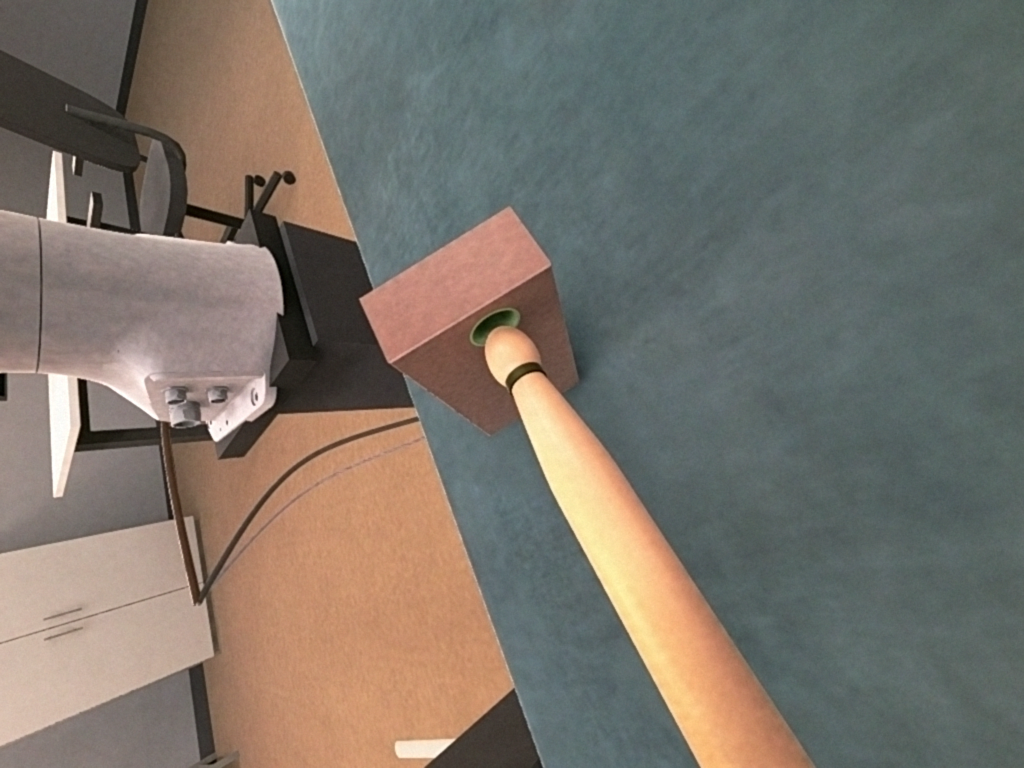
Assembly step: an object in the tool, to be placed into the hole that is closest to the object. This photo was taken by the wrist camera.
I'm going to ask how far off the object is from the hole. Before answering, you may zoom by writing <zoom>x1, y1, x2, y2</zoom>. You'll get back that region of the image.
<zoom>440, 290, 670, 520</zoom>
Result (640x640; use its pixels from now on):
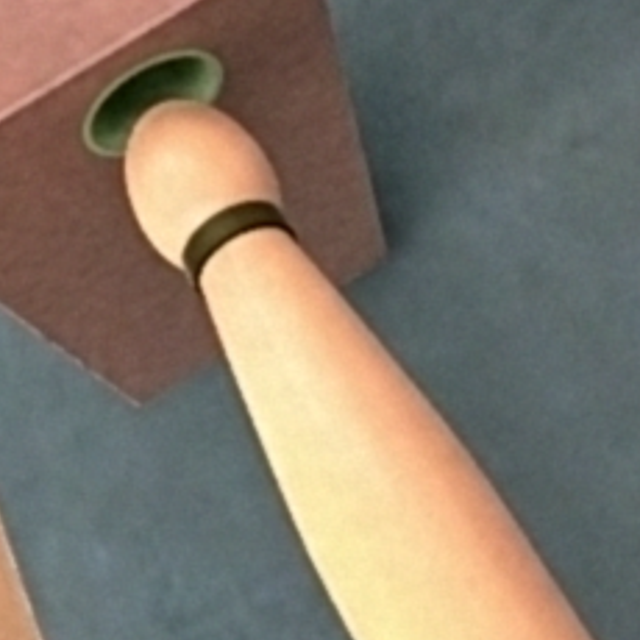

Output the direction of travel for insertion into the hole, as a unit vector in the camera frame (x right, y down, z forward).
[-0.46, -0.80, 0.38]

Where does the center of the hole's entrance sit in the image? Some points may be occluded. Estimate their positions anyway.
x=154, y=105

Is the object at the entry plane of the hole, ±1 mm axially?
Yes

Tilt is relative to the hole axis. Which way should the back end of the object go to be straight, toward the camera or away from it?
Away from the camera, by 11.2°.

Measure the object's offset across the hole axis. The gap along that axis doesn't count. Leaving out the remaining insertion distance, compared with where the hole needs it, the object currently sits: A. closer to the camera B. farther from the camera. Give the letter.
B

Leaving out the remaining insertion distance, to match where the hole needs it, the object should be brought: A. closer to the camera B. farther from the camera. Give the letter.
A

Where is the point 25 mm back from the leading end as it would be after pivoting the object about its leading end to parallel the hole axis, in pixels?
x=277, y=314

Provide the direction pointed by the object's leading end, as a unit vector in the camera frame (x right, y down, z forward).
[-0.41, -0.72, 0.55]

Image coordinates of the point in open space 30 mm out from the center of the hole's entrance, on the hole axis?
x=298, y=346

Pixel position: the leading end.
x=160, y=118

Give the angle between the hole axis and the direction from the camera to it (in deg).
59.9

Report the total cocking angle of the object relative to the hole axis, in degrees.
11.2
